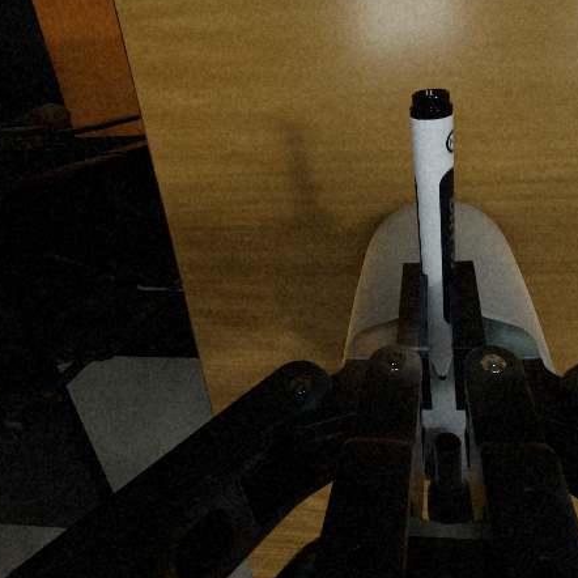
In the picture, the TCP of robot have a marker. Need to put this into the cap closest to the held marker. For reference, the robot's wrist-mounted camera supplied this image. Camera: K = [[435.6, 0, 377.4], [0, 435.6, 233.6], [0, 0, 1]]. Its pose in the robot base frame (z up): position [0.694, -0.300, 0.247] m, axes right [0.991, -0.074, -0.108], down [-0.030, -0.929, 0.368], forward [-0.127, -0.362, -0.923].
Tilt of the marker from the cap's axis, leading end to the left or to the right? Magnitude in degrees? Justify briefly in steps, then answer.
Leading end at (442,380)
50 mm back along its center line: (437,255)
If it were straight, that would be at (434,245)
The difference has a component of 2.5 px to the right
At about 3.43 px/mm, that's 2.5 / 3.43 = 0.7 mm
Its back end leans asin(0.7 / 50) = 1° that way, so its leading end points to the left
Final answer: Left, 1 degree
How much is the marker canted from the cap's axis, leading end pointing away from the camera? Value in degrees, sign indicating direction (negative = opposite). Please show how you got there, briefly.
If it were straight, the marker would be seen about 50° from end-on
It's seen about 43° from end-on
Its back end leans 50 - 43 = 7° nearer to the camera, so its leading end points further from the camera
Final answer: +7
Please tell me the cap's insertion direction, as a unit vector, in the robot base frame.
[0.03, -1.00, 0.01]
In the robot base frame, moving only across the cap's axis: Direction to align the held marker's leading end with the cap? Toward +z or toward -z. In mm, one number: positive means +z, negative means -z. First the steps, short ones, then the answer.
Move to the right ≈ 0.4 mm, along [1.00, 0.03, -0.01]
Move further from the camera ≈ -0.1 mm, along [-0.01, -0.01, -1.00]
z: 0.4 × -0.01 + -0.1 × -1.0 = 0.1 mm
Final answer: +0.1
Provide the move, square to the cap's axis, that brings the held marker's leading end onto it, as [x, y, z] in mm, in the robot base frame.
[0.4, 0.0, 0.1]
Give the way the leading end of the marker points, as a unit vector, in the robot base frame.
[0.01, -0.99, -0.12]
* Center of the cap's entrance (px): (447,442)
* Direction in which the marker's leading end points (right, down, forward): [0.10, 0.88, 0.47]
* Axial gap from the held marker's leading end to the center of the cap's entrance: 27.3 mm
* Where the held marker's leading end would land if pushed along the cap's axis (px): (446,441)
